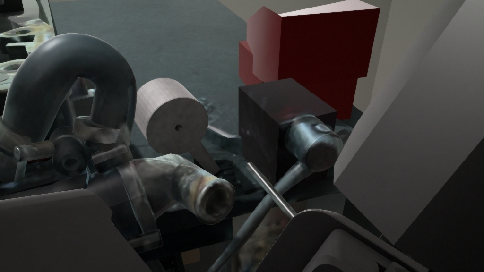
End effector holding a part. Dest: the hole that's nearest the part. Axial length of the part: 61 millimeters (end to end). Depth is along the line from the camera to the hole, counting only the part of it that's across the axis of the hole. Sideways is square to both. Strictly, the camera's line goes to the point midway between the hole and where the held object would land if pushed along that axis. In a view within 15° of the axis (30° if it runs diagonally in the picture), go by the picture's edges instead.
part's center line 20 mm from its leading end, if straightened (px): (269, 186)
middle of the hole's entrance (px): (178, 127)
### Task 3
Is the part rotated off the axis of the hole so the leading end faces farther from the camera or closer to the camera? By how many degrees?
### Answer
5 deg closer
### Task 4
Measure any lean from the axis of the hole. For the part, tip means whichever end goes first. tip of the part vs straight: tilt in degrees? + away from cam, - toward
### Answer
-5°
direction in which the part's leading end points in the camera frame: [-0.50, -0.54, 0.67]
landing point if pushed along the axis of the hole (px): (190, 104)
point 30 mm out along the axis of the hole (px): (195, 148)
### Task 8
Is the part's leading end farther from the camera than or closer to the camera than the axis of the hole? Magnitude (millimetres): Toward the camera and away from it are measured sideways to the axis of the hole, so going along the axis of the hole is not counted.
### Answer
8 mm closer
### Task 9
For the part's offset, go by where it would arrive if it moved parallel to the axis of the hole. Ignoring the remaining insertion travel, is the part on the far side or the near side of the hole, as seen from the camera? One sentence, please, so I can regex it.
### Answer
It is on the near side.
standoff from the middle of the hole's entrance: 80 mm
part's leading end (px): (248, 164)
